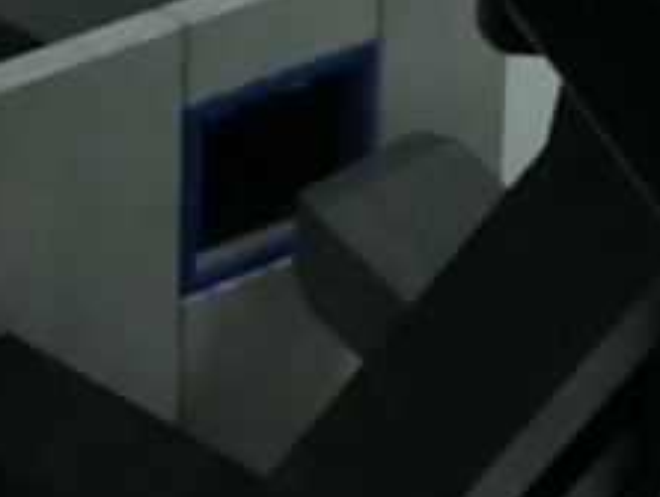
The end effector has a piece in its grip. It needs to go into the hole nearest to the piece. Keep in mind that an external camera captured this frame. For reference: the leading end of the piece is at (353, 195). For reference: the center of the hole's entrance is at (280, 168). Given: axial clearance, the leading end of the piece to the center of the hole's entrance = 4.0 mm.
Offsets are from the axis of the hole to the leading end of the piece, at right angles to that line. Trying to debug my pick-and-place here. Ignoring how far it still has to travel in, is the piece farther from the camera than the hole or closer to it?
Farther

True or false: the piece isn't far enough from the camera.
False

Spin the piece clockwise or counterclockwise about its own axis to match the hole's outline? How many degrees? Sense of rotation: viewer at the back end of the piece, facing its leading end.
Clockwise, 12 degrees

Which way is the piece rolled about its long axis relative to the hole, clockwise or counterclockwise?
Counterclockwise

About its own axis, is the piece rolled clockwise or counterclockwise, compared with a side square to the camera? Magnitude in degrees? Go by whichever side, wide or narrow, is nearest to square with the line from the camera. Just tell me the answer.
Clockwise, 32 degrees

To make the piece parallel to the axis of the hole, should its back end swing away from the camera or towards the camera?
Towards

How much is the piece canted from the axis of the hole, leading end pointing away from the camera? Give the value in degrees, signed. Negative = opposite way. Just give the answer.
-9

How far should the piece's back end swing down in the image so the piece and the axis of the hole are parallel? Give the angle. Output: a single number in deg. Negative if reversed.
-15

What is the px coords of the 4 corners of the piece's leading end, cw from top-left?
(290, 189), (423, 117), (414, 200), (283, 272)

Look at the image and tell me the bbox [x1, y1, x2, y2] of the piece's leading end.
[283, 117, 423, 272]

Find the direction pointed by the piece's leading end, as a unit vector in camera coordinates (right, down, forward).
[-0.60, -0.62, 0.52]

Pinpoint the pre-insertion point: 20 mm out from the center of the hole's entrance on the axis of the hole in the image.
(494, 276)

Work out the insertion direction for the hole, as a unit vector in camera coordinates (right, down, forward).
[-0.65, -0.36, 0.67]

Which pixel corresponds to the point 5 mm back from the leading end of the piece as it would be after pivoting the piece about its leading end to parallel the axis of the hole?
(406, 221)

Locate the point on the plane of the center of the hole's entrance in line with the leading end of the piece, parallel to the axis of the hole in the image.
(311, 174)
